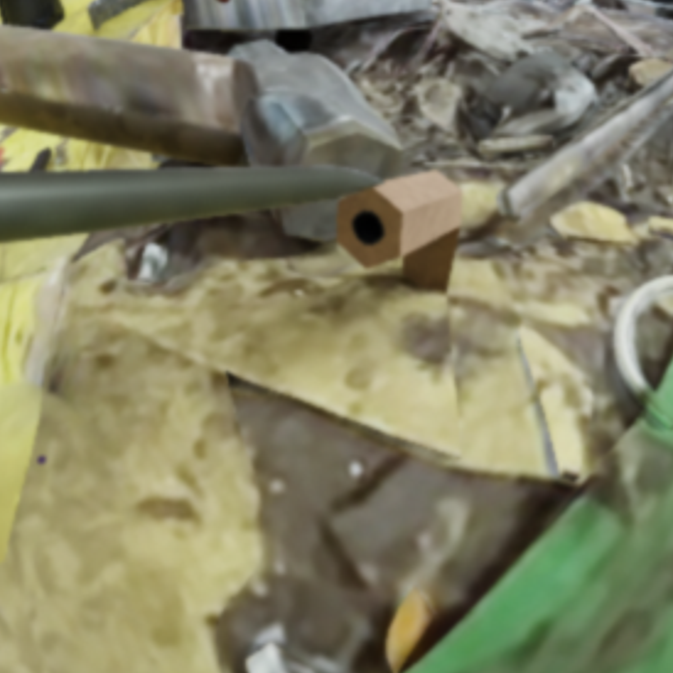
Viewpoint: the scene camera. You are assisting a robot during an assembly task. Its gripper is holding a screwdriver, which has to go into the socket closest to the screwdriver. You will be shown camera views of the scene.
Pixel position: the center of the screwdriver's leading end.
(373, 179)

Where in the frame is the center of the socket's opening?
(367, 227)

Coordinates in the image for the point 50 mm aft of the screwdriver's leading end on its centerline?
(92, 201)

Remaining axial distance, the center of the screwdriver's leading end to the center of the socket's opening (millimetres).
6.1 mm

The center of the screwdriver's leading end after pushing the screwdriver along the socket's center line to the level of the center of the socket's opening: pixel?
(392, 175)

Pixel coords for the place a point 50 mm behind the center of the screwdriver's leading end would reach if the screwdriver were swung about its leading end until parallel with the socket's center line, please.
(66, 236)

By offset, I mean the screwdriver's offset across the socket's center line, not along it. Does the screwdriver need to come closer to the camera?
No.

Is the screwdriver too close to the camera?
Yes.

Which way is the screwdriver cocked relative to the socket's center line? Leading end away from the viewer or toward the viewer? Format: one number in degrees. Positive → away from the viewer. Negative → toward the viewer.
7.9

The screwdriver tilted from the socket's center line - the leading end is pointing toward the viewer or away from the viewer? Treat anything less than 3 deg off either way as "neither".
away
